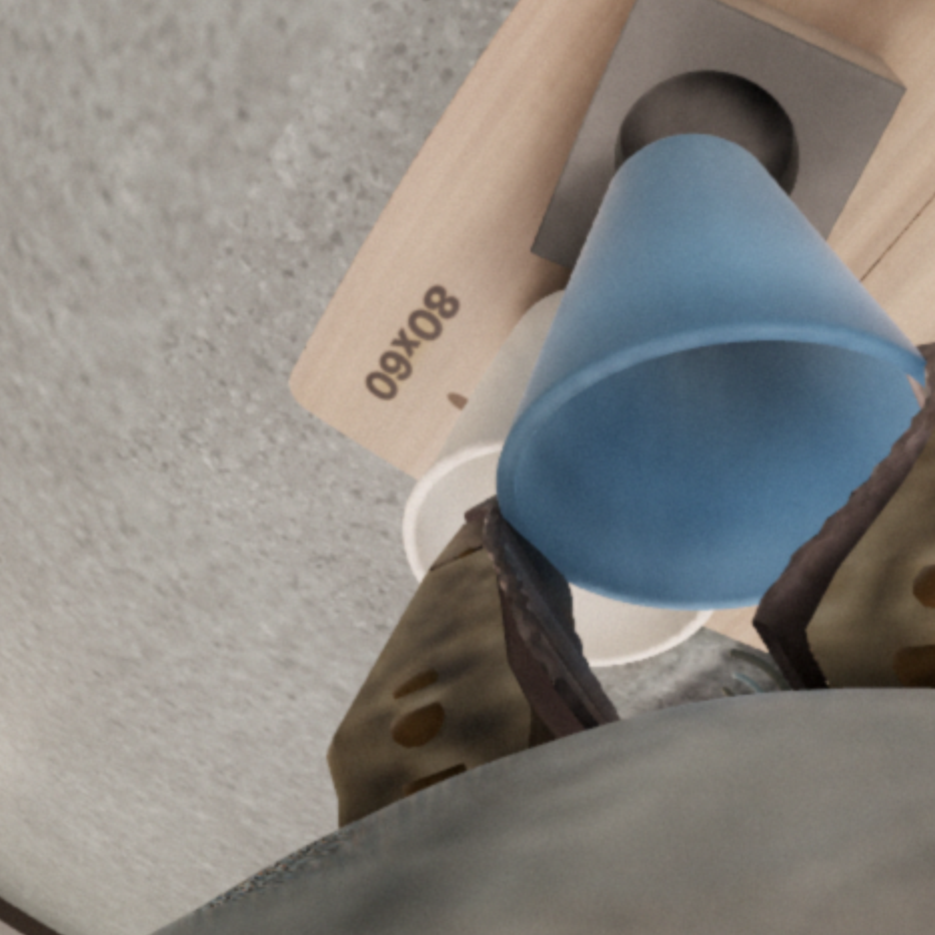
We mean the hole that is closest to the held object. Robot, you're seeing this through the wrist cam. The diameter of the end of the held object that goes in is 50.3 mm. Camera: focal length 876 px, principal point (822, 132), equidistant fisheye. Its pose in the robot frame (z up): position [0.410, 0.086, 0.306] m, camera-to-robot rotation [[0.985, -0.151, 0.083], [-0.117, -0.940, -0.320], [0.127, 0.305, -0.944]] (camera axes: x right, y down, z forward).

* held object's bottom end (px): (689, 201)
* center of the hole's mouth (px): (706, 161)
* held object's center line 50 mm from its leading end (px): (710, 336)
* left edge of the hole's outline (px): (614, 158)
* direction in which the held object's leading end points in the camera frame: [-0.21, -0.51, 0.84]
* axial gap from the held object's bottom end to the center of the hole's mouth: 18.5 mm
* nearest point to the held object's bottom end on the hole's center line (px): (707, 185)
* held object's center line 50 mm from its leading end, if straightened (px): (685, 294)
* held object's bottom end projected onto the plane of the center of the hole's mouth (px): (690, 175)
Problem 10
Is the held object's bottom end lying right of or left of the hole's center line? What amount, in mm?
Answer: left, 4.5 mm
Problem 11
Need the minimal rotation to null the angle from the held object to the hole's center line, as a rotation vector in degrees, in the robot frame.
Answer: [-14, -4, 0]
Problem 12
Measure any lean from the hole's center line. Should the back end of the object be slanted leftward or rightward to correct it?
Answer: It should be slanted leftward.
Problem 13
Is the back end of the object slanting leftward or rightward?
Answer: It slants rightward.
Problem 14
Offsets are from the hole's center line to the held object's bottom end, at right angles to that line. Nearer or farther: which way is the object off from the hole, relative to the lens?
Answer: Farther
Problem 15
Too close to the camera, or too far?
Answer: Too far.
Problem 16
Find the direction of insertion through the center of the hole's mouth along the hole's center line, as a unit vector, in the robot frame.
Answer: [0.00, 0.00, -1.00]
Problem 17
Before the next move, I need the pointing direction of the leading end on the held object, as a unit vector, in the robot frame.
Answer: [-0.06, 0.23, -0.97]
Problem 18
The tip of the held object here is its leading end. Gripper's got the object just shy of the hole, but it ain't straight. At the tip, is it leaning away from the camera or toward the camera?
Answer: Toward
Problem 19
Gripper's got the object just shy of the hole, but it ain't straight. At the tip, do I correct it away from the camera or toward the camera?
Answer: Away
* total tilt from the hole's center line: 14°
